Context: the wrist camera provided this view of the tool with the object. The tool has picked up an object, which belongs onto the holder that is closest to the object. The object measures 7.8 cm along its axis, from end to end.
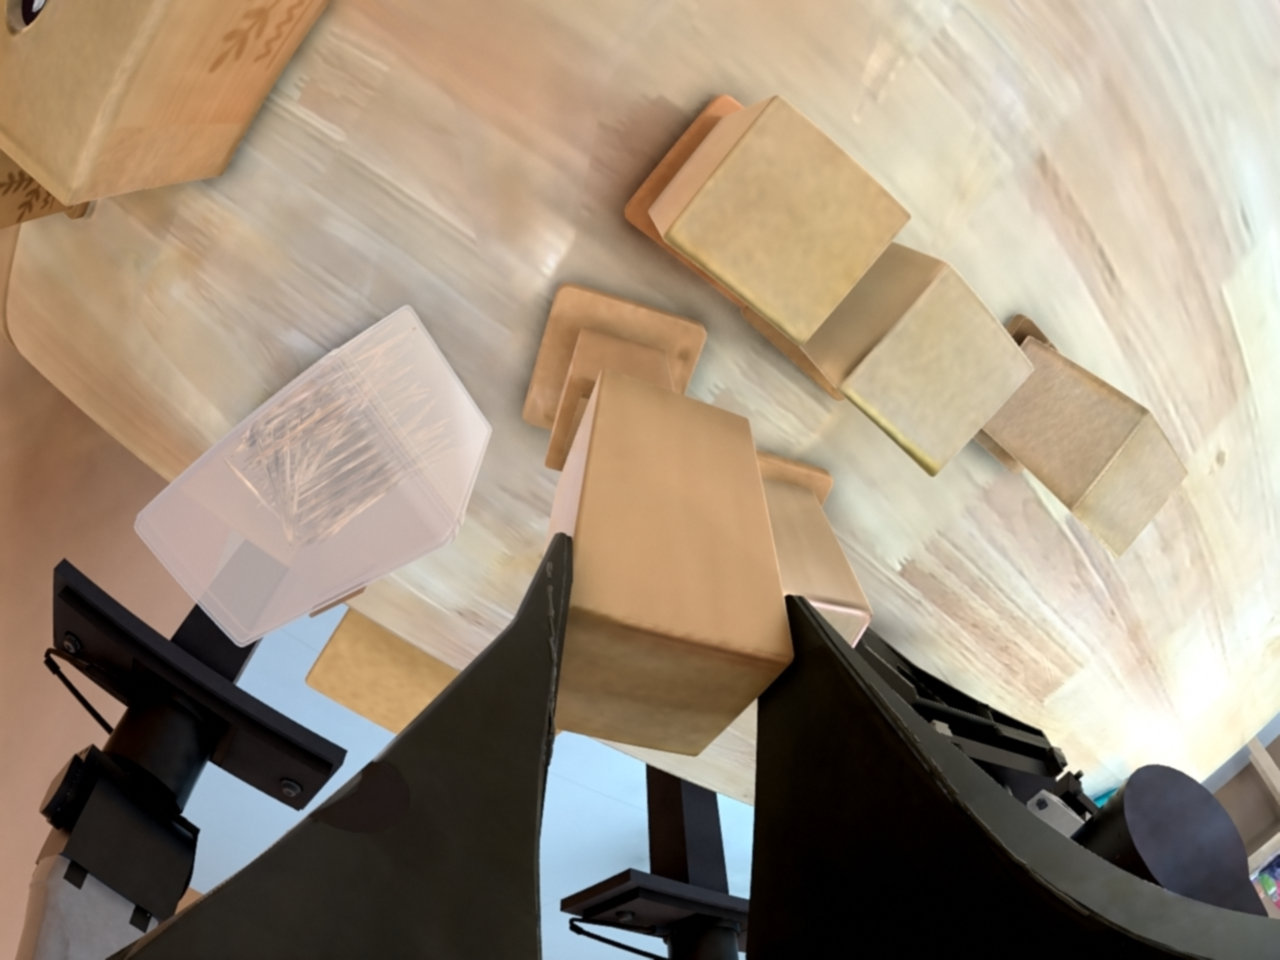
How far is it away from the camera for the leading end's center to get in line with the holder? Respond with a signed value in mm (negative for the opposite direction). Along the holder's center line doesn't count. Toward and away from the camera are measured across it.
-2.5
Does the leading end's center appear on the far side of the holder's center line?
yes
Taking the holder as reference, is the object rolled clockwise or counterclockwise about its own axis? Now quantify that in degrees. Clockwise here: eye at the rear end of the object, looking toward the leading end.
clockwise, 3°
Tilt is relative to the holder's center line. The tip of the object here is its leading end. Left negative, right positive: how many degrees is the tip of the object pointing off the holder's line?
3°
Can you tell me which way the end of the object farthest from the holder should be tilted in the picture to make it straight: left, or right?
Right
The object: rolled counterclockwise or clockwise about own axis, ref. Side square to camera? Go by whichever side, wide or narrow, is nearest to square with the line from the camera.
clockwise
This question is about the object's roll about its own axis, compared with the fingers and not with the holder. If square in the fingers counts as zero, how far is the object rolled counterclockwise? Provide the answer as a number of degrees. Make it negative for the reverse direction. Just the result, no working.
-2
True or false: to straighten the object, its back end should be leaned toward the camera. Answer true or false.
true
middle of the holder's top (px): (609, 437)
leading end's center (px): (649, 453)
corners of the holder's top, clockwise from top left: (570, 372), (679, 404), (644, 495), (542, 468)
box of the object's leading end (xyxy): [556, 366, 751, 526]
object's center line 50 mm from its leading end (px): (646, 588)
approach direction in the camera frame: [-0.03, -0.49, 0.87]
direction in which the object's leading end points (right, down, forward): [0.03, -0.62, 0.79]
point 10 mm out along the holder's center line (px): (608, 452)
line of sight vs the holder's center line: 25°
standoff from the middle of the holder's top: 6.3 mm
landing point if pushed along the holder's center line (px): (648, 443)
